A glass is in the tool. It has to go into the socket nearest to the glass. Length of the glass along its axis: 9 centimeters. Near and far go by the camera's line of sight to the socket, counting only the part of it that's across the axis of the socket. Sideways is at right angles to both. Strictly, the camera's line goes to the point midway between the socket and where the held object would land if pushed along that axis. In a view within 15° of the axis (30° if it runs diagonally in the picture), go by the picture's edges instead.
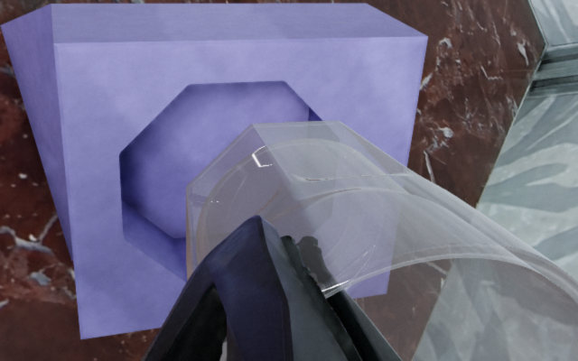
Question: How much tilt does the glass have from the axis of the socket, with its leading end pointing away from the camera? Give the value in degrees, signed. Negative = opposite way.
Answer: 3.0
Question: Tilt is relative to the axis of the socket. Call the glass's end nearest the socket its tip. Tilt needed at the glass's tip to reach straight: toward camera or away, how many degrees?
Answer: Toward, 3.0°
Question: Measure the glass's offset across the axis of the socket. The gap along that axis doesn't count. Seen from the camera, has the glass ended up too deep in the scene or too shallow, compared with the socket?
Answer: Too deep
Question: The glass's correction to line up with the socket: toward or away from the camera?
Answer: Toward
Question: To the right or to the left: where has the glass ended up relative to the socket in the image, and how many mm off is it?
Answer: To the right, 10 mm
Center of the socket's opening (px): (233, 187)
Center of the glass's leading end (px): (287, 215)
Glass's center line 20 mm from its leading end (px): (306, 249)
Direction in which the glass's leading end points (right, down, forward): [-0.26, -0.42, 0.87]
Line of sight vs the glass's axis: 32.3°
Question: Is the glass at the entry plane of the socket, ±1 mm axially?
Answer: No
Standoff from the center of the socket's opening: 18 mm
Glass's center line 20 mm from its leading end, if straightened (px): (310, 251)
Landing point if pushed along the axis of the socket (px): (269, 188)
